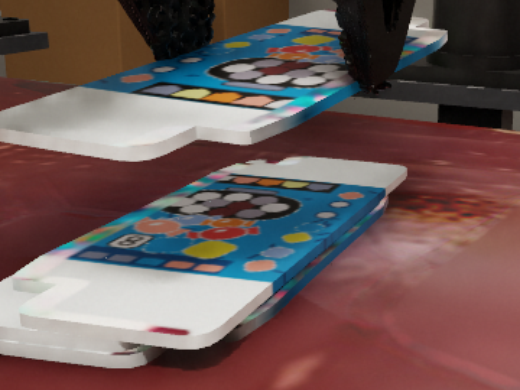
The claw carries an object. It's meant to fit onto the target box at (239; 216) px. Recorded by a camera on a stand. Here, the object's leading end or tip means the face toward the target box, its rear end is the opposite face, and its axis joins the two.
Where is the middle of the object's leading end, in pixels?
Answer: [282, 70]

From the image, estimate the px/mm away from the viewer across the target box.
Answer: 1.1

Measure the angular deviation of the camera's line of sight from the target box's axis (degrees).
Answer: 71

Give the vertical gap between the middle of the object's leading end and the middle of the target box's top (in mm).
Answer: 43

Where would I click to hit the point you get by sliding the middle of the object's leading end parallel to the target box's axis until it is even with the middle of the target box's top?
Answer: [284, 216]

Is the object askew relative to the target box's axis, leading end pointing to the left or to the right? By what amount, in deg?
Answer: 4 degrees right

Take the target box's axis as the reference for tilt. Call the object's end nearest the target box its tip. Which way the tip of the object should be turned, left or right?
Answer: It should be turned to the left.

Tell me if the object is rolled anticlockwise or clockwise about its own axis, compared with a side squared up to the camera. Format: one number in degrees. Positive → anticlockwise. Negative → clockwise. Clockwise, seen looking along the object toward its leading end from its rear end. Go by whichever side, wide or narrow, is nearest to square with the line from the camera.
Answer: -36

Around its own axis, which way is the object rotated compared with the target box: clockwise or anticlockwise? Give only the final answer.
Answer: clockwise

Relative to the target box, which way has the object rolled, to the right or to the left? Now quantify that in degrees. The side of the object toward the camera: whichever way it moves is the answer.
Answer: 9 degrees left

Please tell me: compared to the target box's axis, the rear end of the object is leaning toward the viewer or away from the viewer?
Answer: toward

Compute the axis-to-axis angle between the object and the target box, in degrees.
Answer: 7
